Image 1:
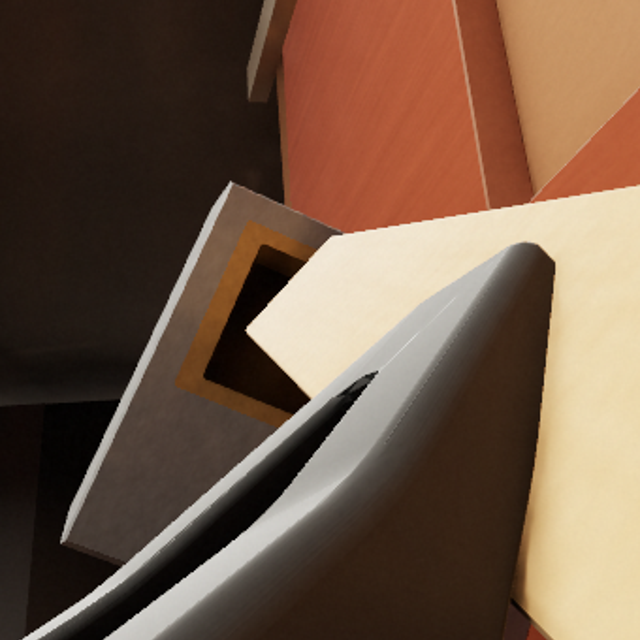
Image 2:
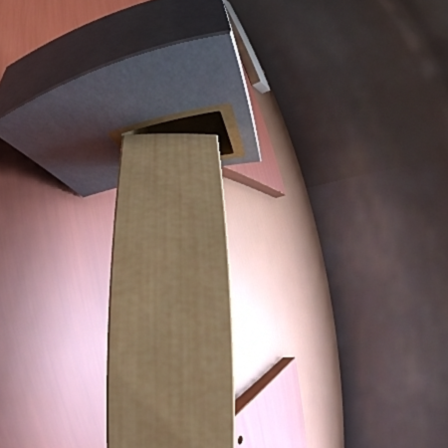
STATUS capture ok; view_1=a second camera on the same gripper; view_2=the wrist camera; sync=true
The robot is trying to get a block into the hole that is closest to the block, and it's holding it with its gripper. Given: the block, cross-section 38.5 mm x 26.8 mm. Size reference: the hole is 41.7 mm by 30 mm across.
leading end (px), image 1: (353, 343)
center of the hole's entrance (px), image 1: (321, 345)
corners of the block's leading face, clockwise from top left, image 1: (331, 235), (457, 355), (376, 455), (244, 330)
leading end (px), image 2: (169, 154)
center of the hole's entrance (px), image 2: (180, 142)
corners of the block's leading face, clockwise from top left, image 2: (122, 134), (217, 134), (210, 173), (129, 174)
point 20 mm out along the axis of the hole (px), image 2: (181, 178)
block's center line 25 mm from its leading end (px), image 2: (169, 197)
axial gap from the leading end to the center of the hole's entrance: 3.6 mm
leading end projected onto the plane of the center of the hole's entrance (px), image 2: (169, 148)
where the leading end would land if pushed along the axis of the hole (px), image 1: (349, 343)

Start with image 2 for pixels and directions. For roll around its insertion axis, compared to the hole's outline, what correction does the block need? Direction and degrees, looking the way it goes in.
Counterclockwise 20°

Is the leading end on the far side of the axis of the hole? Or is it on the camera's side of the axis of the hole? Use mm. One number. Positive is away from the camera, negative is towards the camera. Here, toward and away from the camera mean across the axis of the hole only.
+4.3

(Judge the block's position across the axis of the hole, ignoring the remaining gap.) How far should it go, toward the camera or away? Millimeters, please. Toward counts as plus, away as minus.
+4.3 mm

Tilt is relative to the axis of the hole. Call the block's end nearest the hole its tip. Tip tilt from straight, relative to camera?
6° away from the camera.

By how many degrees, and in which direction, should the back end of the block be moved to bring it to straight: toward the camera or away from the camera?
6°, away from the camera

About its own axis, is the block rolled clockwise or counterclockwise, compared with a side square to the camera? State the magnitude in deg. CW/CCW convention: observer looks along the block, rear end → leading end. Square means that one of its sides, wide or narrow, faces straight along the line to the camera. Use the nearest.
0°

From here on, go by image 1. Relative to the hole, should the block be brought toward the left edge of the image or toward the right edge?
It should be brought toward the left edge.

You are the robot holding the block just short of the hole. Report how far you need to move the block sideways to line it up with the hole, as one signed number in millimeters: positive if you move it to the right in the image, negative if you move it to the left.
-6.2 mm
